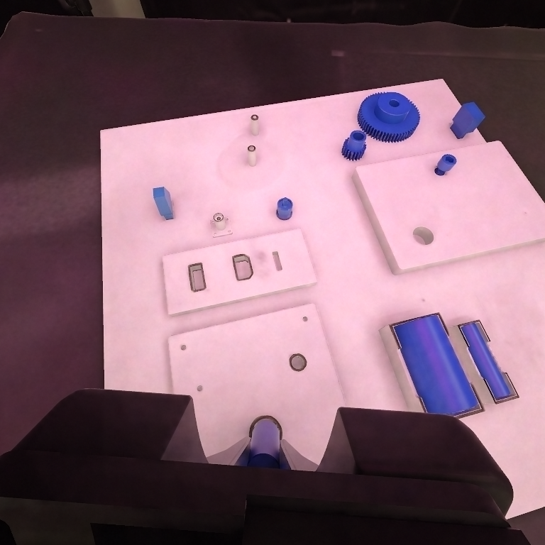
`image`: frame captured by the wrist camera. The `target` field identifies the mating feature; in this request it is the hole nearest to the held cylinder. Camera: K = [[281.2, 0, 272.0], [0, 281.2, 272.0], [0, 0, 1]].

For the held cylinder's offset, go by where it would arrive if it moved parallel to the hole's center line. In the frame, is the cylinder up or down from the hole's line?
It's up from the line in the frame.
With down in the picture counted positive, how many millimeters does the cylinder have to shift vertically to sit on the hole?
1.6 mm
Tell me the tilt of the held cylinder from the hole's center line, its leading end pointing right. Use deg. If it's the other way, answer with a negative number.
+1
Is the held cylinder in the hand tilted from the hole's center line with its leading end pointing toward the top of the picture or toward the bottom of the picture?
Up
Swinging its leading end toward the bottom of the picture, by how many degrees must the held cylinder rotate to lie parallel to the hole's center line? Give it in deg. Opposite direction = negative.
+10
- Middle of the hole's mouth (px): (265, 434)
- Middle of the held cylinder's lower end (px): (266, 434)
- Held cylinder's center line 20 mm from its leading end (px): (265, 447)
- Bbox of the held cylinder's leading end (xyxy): [252, 419, 279, 448]
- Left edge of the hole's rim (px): (251, 434)
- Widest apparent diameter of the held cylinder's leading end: 29 px
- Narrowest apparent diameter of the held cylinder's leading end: 26 px
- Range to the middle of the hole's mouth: 20.9 cm
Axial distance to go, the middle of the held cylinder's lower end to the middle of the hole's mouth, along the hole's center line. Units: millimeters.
Hard to tell from nearly end-on: probably 0 to 17 mm. A side view would settle it.
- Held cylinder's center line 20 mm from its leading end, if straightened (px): (265, 440)
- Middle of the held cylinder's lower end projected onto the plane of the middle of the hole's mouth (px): (266, 431)
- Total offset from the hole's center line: 1.7 mm
